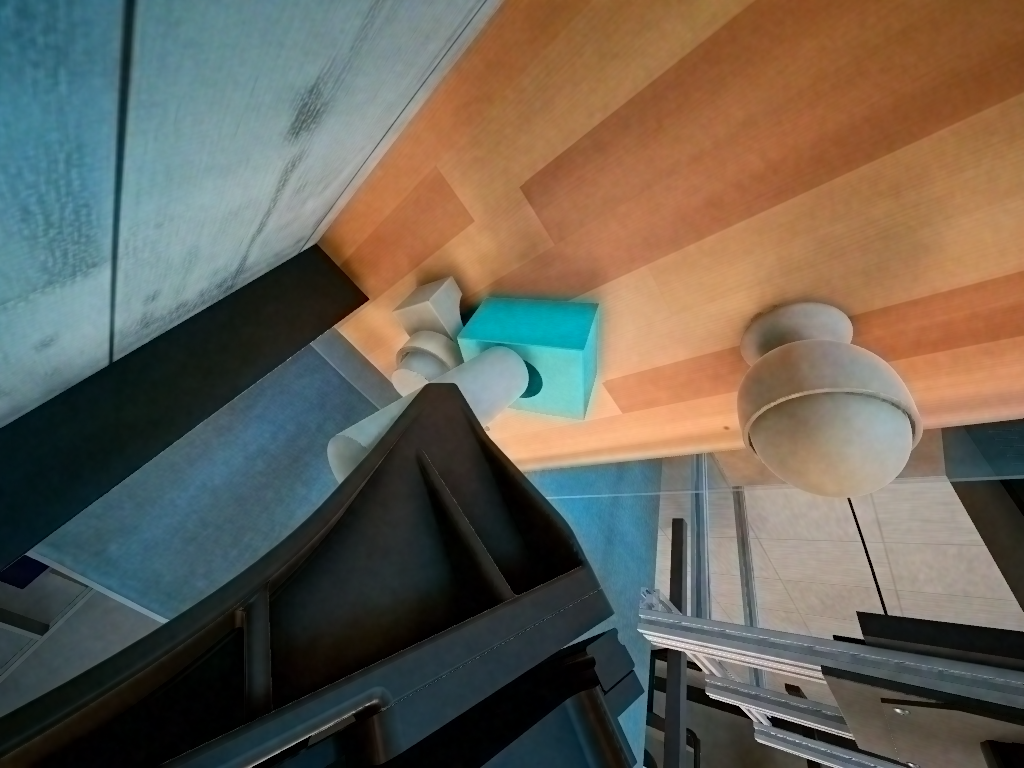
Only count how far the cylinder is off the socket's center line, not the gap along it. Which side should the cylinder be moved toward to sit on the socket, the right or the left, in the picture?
right

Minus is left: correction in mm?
6.9 mm

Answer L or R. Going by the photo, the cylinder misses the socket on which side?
L

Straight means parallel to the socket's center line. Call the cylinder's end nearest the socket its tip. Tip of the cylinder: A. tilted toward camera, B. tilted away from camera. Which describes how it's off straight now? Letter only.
B

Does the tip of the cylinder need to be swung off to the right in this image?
No.

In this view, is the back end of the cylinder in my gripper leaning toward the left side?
Yes

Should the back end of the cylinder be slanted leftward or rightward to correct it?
It should be slanted rightward.

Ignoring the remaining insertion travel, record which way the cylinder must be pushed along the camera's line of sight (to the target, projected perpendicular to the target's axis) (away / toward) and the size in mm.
Away, 5.0 mm

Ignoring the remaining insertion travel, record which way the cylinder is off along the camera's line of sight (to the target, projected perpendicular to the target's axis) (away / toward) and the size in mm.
Toward, 5.0 mm
